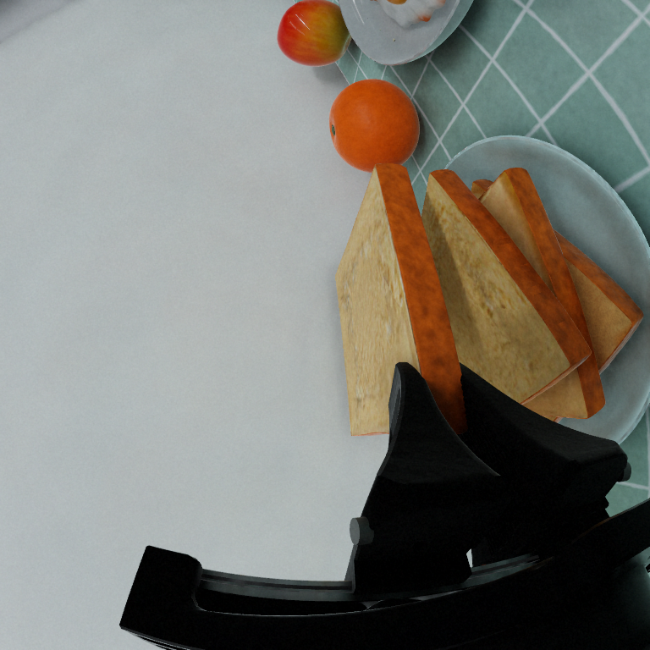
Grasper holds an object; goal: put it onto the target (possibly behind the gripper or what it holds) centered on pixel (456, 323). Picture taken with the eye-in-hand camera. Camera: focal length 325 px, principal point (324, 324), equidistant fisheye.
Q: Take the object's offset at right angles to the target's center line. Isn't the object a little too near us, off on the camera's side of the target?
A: No
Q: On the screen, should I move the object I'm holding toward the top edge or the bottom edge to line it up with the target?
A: bottom
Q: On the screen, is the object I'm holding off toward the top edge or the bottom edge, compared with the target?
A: top
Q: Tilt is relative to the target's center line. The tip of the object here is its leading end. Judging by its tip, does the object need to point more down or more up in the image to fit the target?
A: up
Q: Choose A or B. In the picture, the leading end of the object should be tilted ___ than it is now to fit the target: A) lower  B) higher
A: B
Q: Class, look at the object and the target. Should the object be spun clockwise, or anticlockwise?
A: anticlockwise
